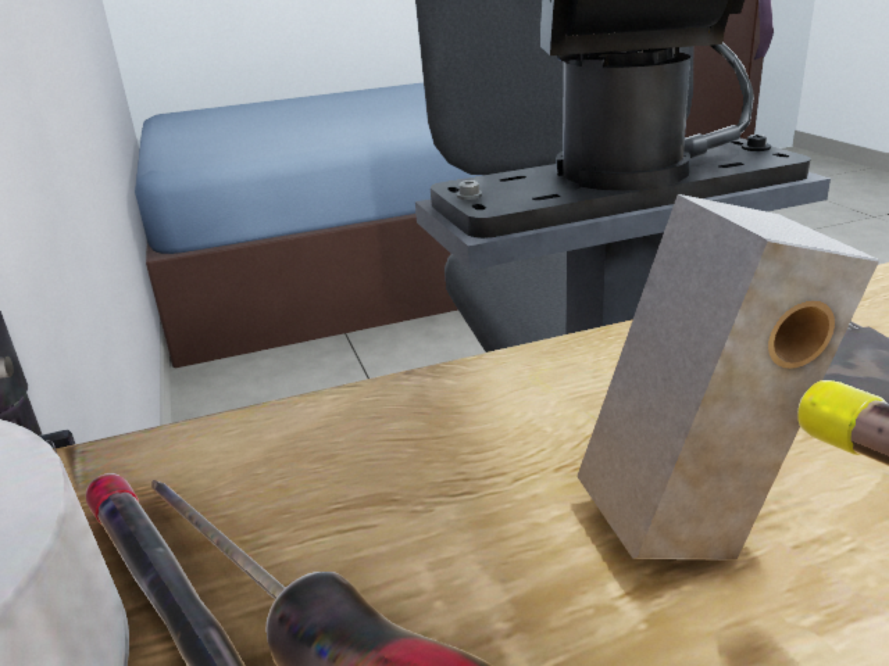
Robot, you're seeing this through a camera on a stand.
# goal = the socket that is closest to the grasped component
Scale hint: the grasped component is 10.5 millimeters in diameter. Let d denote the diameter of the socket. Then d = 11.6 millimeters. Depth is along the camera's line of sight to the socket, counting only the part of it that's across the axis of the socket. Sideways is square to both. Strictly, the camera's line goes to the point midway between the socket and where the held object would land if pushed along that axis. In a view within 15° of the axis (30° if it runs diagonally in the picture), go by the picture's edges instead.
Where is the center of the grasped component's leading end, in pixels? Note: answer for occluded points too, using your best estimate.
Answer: [812, 404]
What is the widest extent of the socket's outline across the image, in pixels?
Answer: 65 px
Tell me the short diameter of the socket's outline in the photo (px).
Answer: 45 px
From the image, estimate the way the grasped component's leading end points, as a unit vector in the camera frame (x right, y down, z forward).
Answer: [-0.46, -0.26, 0.85]
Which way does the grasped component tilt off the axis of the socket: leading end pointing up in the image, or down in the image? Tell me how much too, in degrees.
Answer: Down, 14°
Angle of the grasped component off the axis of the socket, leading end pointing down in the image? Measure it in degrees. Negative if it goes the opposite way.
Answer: 14
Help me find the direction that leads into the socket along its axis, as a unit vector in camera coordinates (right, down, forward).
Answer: [-0.25, -0.42, 0.87]
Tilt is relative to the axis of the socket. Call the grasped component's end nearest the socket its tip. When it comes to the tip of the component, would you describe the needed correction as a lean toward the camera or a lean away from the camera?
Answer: Away
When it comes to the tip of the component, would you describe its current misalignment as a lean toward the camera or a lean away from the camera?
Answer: Toward
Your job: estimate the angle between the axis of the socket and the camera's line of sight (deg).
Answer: 47°
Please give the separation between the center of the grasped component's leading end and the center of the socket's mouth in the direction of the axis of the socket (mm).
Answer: 12 mm
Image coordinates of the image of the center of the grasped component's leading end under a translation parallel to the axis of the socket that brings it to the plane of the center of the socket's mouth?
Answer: [768, 371]
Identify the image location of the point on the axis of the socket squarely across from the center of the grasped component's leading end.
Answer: [848, 365]
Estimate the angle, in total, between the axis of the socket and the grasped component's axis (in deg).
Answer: 15°
